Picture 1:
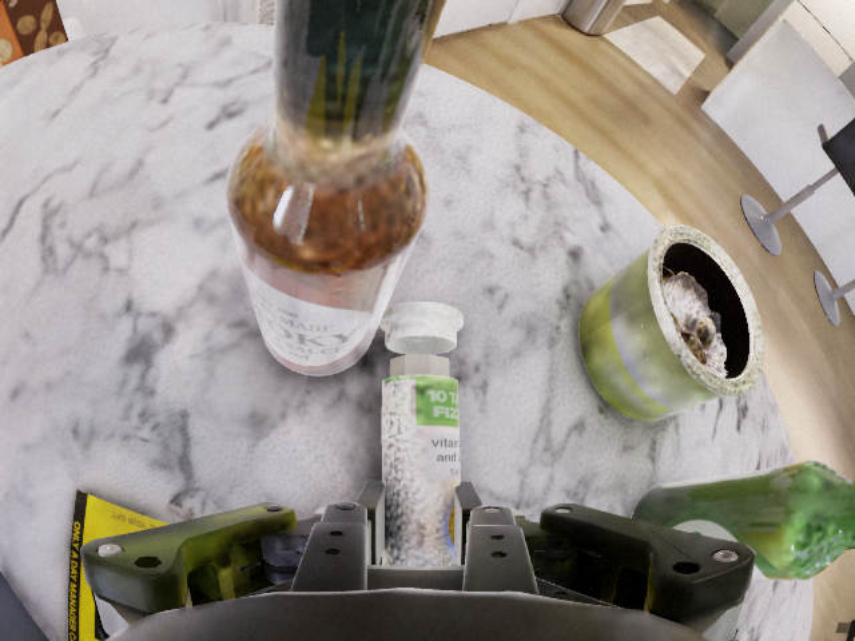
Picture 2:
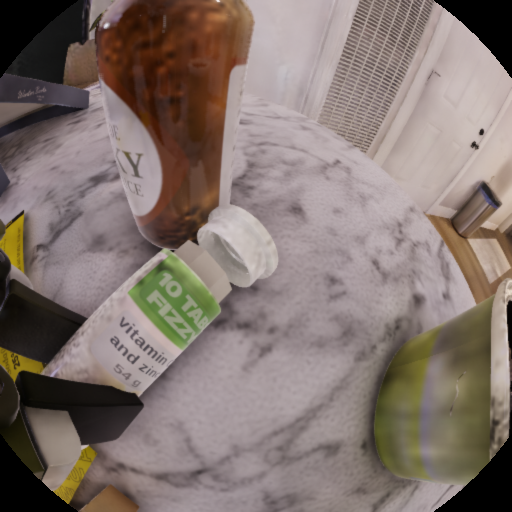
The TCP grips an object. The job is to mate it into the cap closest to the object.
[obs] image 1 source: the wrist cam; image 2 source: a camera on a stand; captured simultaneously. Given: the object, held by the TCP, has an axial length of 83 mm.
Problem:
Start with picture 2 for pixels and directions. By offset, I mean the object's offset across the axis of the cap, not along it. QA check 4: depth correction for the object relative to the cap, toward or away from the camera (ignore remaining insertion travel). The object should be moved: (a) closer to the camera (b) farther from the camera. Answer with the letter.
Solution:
b
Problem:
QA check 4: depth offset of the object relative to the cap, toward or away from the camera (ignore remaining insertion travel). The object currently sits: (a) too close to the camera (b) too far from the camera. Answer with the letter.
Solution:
a
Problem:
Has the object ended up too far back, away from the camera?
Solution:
No
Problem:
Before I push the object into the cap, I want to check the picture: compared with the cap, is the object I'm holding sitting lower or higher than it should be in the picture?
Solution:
higher
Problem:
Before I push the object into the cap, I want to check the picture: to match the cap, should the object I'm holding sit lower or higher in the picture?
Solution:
lower
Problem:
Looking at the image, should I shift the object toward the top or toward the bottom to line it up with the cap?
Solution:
Shift it toward the bottom of the image.
